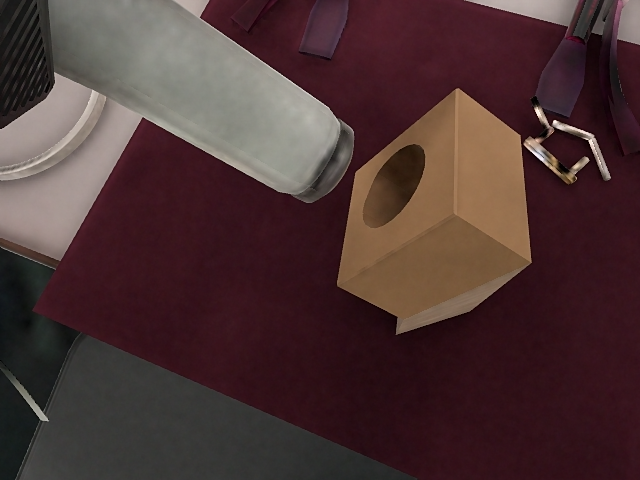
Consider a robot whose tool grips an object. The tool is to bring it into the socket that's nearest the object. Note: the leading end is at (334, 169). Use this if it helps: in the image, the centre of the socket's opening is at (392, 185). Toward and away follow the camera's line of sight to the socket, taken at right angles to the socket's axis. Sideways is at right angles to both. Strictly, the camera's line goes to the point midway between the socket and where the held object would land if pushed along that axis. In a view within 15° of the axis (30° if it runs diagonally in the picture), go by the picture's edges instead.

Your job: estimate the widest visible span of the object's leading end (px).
77
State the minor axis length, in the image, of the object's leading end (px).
26
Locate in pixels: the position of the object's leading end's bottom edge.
(314, 201)
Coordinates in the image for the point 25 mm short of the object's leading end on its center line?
(254, 120)
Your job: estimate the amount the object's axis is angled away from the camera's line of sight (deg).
70
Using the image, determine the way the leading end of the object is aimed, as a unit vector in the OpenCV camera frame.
[0.81, 0.44, 0.38]
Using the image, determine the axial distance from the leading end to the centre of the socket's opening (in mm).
16
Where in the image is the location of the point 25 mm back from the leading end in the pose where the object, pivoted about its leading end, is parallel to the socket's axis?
(254, 120)
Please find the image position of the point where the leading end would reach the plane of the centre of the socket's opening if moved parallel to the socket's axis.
(380, 197)
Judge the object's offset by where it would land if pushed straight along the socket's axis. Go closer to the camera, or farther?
Closer.
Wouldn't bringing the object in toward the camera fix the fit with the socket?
Yes
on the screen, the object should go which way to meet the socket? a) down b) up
b
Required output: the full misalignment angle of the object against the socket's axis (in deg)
1
